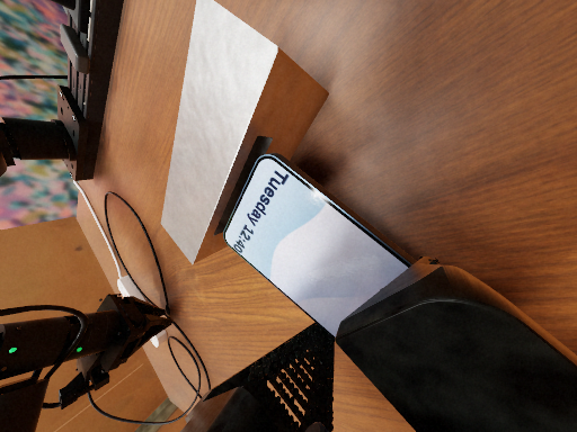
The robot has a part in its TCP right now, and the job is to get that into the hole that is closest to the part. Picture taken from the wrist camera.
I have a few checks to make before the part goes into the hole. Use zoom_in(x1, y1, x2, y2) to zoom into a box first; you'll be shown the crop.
zoom_in(120, 90, 450, 420)
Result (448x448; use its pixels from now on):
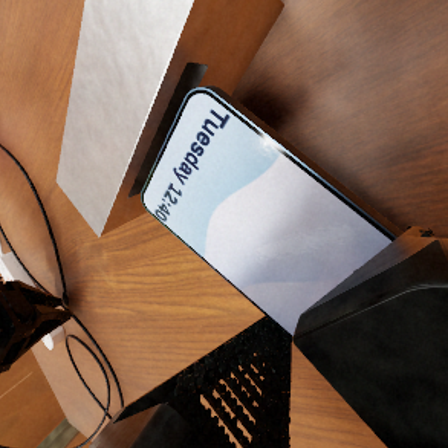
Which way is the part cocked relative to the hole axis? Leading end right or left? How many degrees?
left, 6 deg
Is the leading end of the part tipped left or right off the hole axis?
left
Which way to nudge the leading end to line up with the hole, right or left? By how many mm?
right, 1.1 mm
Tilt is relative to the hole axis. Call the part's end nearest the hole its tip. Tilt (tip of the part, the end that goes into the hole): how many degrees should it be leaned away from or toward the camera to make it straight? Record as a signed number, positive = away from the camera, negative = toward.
6°
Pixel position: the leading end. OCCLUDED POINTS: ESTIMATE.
(164, 148)
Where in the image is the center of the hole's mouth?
(161, 141)
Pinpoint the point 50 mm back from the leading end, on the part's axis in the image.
(248, 218)
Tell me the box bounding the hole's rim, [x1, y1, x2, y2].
[126, 61, 209, 198]
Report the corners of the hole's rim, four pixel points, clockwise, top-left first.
(187, 61), (209, 65), (146, 190), (126, 198)
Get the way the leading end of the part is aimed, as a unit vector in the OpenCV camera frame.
[-0.77, -0.63, 0.09]
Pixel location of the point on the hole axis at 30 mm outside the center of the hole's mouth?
(203, 186)
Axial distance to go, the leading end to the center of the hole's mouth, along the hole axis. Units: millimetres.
4.5 mm
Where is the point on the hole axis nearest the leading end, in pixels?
(167, 148)
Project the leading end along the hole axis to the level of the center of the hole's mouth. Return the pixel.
(158, 142)
